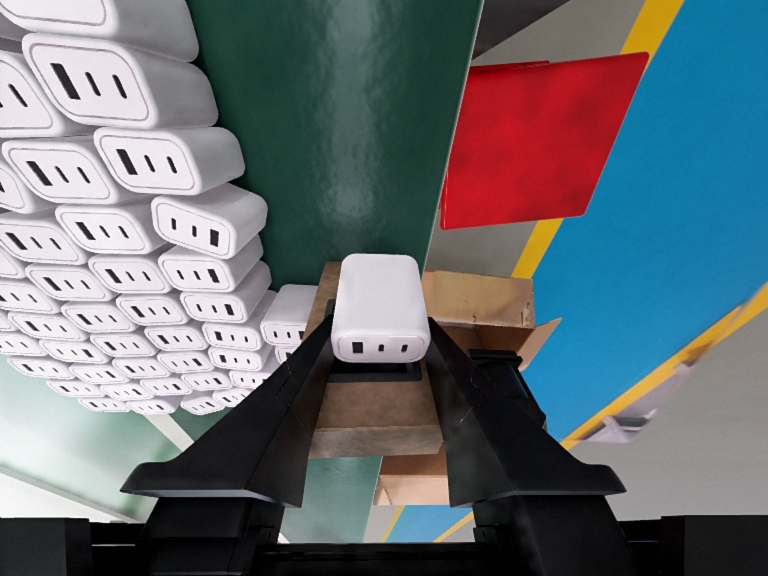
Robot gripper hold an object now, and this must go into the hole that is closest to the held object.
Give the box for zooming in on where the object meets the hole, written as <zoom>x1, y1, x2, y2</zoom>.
<zoom>220, 160, 460, 400</zoom>
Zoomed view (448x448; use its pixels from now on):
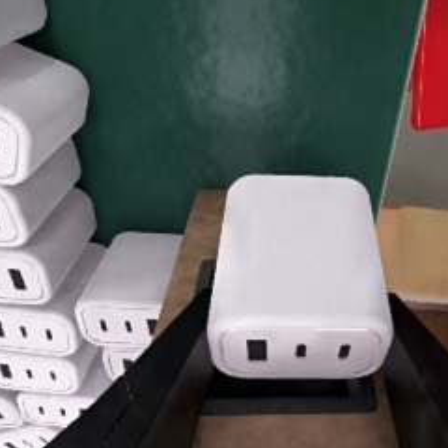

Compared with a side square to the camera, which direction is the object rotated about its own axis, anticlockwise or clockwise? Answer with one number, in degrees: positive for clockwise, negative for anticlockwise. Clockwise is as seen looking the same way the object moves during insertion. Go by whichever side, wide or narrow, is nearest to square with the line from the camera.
-4

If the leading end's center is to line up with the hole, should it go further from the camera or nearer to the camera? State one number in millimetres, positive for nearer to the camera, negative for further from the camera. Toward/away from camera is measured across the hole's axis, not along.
0

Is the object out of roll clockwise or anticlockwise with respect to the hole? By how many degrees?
Clockwise, 1 degree

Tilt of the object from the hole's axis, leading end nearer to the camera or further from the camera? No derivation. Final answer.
Further

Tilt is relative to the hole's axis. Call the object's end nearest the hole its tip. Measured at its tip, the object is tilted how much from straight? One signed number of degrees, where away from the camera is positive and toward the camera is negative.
+11°

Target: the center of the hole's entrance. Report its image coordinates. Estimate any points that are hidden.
(275,322)

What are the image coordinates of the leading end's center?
(296,300)

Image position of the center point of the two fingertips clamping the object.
(303,297)

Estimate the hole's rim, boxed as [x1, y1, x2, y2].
[185, 267, 361, 399]

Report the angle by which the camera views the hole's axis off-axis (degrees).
43 degrees

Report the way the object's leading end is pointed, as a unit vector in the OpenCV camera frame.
[-0.06, 0.68, 0.73]

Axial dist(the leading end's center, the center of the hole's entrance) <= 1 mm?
No

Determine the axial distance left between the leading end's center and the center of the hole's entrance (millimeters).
10 mm

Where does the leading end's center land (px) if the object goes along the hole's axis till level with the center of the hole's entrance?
(295,324)

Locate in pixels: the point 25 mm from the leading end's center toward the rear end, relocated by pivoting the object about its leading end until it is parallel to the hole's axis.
(299,235)
